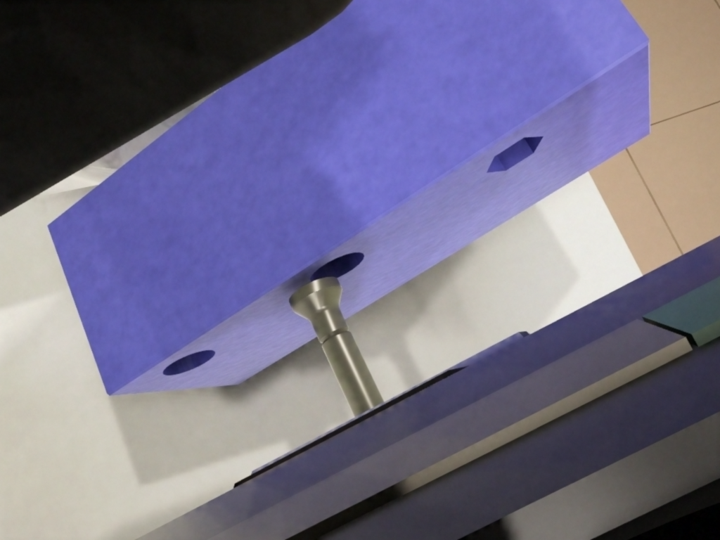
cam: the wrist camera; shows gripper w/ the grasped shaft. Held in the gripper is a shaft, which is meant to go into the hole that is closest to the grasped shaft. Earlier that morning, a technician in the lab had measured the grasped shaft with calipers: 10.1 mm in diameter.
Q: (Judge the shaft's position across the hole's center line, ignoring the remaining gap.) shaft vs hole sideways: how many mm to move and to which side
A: 6 mm, right

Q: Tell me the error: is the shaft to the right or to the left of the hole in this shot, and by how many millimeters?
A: To the left, 6 millimeters
